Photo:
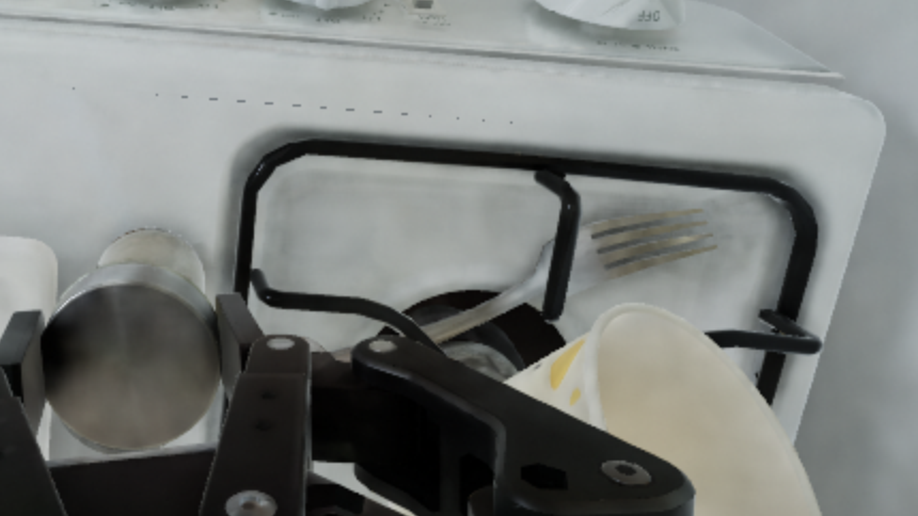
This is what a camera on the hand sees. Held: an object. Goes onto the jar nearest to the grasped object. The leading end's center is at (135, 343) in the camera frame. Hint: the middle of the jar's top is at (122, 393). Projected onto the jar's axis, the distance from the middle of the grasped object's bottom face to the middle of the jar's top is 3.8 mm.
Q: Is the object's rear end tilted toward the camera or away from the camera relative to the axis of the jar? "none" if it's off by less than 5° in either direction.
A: none
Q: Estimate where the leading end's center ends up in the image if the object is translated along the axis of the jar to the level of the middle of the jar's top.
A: (136, 336)
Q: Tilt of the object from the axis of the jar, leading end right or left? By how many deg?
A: right, 1°
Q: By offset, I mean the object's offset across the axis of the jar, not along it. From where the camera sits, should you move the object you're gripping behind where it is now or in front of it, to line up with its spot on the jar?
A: Behind
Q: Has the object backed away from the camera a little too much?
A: No
